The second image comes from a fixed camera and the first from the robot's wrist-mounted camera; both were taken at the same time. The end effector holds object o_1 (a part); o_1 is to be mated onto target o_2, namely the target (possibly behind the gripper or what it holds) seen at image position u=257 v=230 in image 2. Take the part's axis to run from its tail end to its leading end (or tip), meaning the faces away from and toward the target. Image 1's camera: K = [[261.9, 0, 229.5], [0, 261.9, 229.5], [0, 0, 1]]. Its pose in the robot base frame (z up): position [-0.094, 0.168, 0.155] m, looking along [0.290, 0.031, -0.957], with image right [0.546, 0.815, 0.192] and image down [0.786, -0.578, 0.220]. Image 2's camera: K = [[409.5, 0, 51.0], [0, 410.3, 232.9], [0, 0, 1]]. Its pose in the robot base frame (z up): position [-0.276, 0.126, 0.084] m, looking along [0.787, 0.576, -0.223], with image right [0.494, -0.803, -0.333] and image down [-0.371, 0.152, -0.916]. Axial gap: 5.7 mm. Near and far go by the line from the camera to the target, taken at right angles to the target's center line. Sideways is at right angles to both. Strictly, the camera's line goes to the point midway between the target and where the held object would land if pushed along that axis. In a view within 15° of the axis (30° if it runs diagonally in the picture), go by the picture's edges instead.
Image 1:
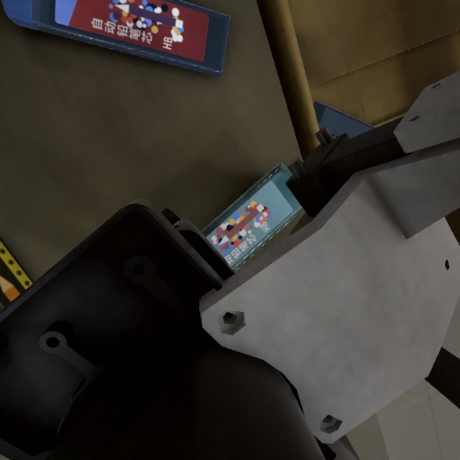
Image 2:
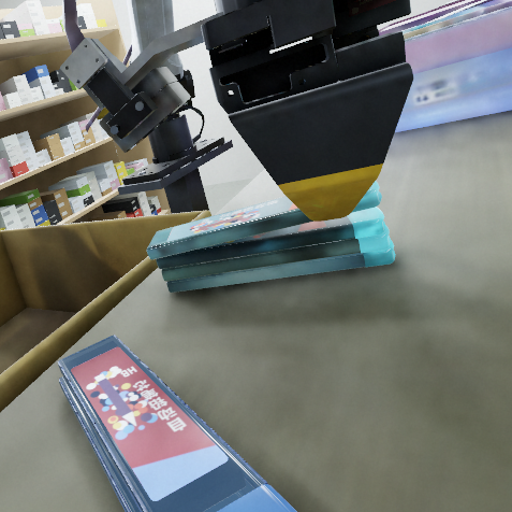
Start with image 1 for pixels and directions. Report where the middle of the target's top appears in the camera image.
[230, 249]
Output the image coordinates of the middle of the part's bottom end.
[224, 241]
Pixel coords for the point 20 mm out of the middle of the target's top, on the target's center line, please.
[236, 259]
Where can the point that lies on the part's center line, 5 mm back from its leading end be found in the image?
[226, 243]
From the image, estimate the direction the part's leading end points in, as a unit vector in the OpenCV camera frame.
[-0.25, -0.16, 0.96]
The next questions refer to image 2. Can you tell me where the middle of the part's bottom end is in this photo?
[253, 227]
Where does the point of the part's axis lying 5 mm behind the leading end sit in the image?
[250, 218]
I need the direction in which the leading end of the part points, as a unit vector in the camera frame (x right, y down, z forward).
[0.40, 0.90, 0.19]
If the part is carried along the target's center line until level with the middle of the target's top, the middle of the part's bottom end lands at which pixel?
[255, 236]
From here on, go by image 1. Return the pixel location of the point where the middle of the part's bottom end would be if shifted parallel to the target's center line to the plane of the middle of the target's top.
[223, 239]
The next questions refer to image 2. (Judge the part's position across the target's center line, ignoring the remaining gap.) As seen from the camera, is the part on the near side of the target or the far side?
near
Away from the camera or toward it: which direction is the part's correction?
Away from the camera.
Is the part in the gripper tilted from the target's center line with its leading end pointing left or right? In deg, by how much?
Right, 5 deg
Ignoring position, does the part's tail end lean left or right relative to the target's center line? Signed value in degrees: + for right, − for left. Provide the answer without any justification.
-5
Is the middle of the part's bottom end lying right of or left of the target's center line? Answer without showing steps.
Left
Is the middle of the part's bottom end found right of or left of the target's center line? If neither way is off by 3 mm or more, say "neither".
neither
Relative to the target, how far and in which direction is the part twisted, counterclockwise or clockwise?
It's twisted 2° clockwise.
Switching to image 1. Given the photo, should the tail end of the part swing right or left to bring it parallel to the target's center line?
Left
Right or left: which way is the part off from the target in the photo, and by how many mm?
Left, 5 mm
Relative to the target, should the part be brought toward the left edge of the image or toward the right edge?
It should be brought toward the right edge.
